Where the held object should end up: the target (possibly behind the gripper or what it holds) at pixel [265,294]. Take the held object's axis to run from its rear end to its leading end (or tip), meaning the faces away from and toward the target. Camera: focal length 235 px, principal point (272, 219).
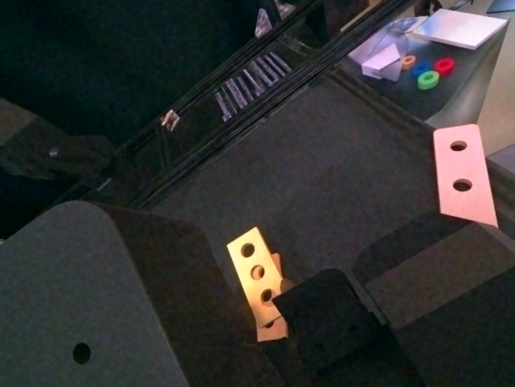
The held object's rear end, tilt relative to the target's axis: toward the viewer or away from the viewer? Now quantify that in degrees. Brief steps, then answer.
If it were straight, the held object would be seen about 33° from end-on
It's seen about 27° from end-on
Its rear end leans 33 - 27 = 6° toward the viewer, so its leading end points away from the viewer
Answer: 6° toward

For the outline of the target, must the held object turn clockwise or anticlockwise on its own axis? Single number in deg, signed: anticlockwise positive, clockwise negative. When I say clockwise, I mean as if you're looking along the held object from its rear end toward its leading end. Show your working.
Across its leading end, its midline runs from (243, 283) to (275, 264)
Matched to the target, that would run from (242, 277) to (277, 270)
So it's rolled about 19° anticlockwise
Answer: -19

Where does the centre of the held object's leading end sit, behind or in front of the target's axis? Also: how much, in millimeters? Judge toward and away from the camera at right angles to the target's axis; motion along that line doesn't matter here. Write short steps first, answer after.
Leading end at (259, 273), target at (265, 294)
Gap along the axis ≈ 30.4 mm
Pushed straight on, it lands at (276, 282)
Its miss has a component of 5.2 px toward the viewer
Scale that way ≈ 1.02 px/mm
Offset = 5.2 / 1.02 = 5.1 mm
Answer: 5.1 mm in front

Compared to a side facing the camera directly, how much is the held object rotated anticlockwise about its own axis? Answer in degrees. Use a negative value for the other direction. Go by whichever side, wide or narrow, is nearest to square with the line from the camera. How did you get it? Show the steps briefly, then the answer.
Across its leading end, its midline runs from (243, 283) to (275, 264)
Square to the camera, that would run from (250, 291) to (268, 256)
So it's rolled about 34° clockwise
Answer: -34
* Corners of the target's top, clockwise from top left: (249, 260), (277, 252), (286, 338), (252, 343)
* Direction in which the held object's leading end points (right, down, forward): [0.35, 0.41, 0.84]
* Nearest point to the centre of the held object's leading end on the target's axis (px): (247, 287)
